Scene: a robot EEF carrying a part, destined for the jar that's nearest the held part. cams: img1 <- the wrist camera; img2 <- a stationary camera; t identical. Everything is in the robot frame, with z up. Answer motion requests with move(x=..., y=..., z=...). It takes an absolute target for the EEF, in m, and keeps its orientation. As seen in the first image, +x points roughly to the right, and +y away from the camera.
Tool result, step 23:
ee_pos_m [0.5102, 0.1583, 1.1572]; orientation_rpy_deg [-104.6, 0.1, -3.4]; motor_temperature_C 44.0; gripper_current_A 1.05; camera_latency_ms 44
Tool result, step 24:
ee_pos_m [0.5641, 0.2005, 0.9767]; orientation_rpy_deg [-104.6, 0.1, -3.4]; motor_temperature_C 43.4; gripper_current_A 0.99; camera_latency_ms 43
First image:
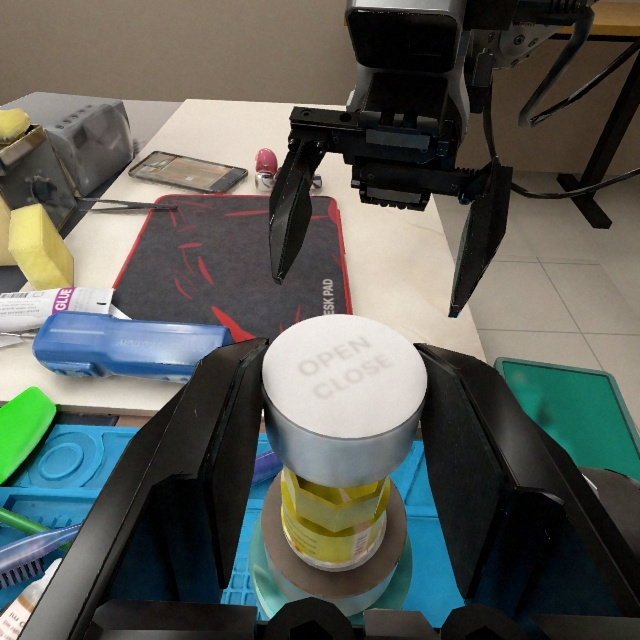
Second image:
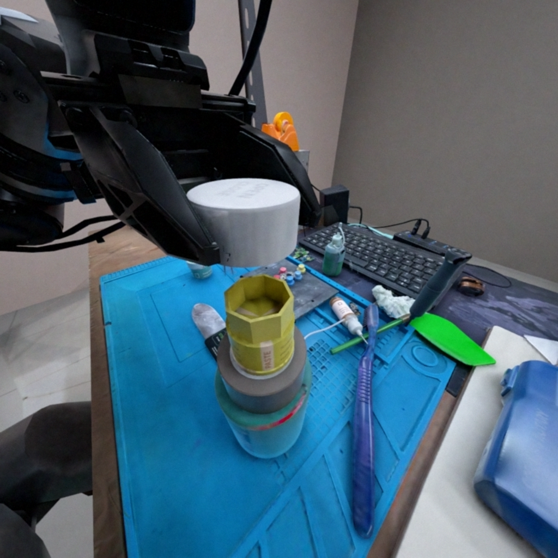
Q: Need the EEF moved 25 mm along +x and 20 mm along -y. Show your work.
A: Now at [0.5641, 0.2005, 0.9767]
Move by [0.0250, -0.0200, 0.0000]
x: 0.5641 + 0.0250 = 0.5891
y: 0.2005 - 0.0200 = 0.1805
z: 0.9767 + 0.0000 = 0.9767
Answer: move(x=0.5891, y=0.1805, z=0.9767)

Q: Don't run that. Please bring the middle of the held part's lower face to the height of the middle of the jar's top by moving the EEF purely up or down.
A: move(x=0.5641, y=0.2005, z=0.9530)
